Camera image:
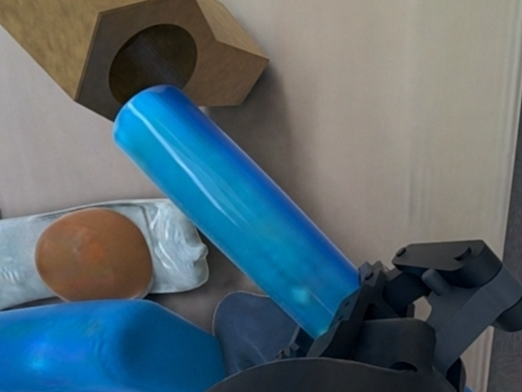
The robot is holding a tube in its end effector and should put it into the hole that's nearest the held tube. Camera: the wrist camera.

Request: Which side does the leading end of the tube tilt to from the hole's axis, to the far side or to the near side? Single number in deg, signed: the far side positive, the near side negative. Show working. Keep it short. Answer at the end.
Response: Leading end at (150, 118)
50 mm back along its center line: (222, 190)
If it were straight, that would be at (219, 192)
The difference has a component of 0.2 px to the far side
At about 0.56 px/mm, that's 0.2 / 0.56 = 0.4 mm
Its tail end leans asin(0.4 / 50) = 0° that way
So: 0
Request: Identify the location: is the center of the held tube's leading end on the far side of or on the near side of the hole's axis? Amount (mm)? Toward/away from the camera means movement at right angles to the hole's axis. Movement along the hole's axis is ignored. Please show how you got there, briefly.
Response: Leading end at (150, 118), hole at (156, 71)
Gap along the axis ≈ 11.5 mm
Pushed straight in, it lands at (133, 101)
Its miss has a component of 8.2 px to the far side
Scale that way ≈ 1.42 px/mm
Offset = 8.2 / 1.42 = 5.8 mm
So: 5.8 mm to the far side
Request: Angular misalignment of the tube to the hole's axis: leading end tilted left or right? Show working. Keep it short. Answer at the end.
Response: Leading end at (150, 118)
50 mm back along its center line: (222, 190)
If it were straight, that would be at (219, 192)
The difference has a component of 3.9 px right
At about 1.86 px/mm, that's 3.9 / 1.86 = 2.1 mm
Its tail end leans asin(2.1 / 50) = 2° that way, so its leading end points left
So: Left
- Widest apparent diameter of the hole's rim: 99 px
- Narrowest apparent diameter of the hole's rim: 73 px
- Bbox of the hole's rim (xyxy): [108, 23, 197, 109]
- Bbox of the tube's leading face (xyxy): [111, 83, 184, 150]
